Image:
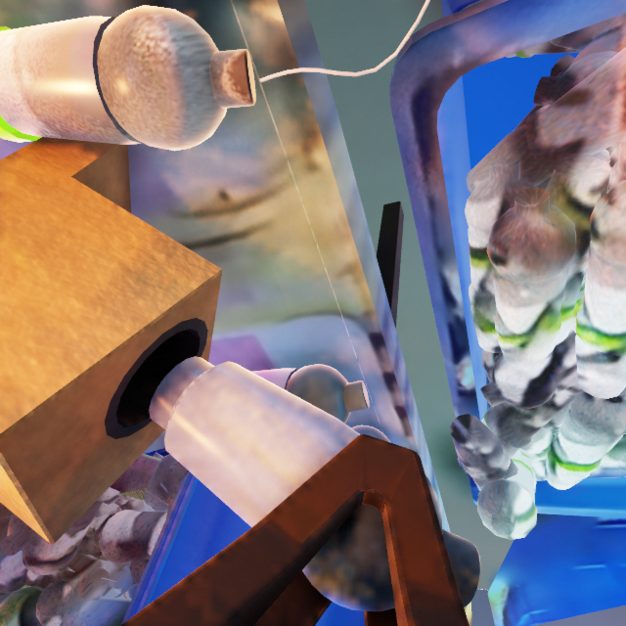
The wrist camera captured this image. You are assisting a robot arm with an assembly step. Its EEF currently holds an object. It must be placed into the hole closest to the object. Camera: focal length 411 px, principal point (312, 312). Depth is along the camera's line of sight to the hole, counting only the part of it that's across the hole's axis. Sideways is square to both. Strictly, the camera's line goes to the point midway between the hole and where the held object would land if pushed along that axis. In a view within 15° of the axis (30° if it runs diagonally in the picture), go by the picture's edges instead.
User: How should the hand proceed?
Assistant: Tilt the object's tail end 8° further from the camera, pivoting on its leading end. Move the object 3.0 mm further from the camera. Then guide it straight in.

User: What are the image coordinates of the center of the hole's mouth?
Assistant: (162, 377)

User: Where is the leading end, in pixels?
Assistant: (179, 389)

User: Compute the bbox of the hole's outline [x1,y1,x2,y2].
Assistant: [116, 329, 199, 427]

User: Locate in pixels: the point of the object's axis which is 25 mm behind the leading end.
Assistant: (246, 436)

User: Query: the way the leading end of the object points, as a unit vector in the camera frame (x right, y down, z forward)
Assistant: [-0.84, -0.46, 0.30]

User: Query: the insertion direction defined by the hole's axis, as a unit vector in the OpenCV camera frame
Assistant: [-0.84, -0.51, 0.17]

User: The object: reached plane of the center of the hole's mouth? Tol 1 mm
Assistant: no

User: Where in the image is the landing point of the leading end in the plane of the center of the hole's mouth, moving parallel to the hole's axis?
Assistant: (159, 375)
